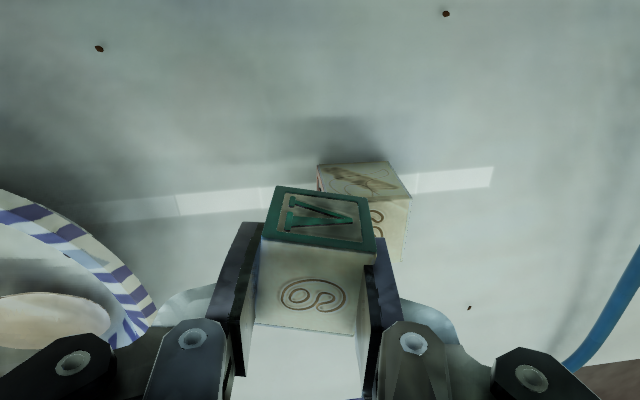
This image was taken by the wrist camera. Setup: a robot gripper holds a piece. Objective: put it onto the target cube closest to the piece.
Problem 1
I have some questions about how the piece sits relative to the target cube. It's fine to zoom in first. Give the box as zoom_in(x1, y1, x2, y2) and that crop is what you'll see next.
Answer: zoom_in(120, 0, 480, 360)
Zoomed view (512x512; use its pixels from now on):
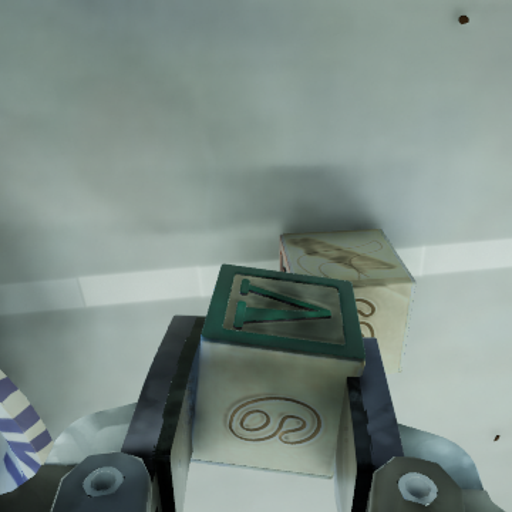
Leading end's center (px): (276, 328)
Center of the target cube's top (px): (352, 334)
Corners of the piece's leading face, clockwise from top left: (221, 260), (352, 280), (325, 388), (208, 371)
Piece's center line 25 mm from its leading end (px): (271, 397)
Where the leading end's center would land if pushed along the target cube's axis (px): (274, 316)
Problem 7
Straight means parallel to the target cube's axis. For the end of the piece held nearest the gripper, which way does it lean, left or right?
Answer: left
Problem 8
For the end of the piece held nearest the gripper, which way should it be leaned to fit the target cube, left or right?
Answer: right
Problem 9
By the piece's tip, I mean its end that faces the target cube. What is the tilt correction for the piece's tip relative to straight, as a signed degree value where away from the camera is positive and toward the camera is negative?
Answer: -8°
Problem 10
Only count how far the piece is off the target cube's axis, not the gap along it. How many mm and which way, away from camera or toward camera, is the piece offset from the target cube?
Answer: 12.4 mm toward the camera.
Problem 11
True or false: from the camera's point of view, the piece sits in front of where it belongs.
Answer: True
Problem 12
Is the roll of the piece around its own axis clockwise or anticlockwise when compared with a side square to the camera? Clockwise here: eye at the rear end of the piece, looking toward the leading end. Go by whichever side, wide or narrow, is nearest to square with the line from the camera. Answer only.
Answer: Clockwise
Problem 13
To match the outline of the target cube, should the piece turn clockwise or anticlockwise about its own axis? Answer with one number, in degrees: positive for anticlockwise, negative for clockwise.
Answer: 9
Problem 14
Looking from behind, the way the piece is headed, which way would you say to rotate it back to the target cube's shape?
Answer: Counterclockwise.
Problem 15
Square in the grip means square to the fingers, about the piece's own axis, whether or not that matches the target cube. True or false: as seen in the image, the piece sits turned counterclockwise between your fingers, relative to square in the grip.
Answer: False
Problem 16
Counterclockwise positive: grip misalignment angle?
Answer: -8°
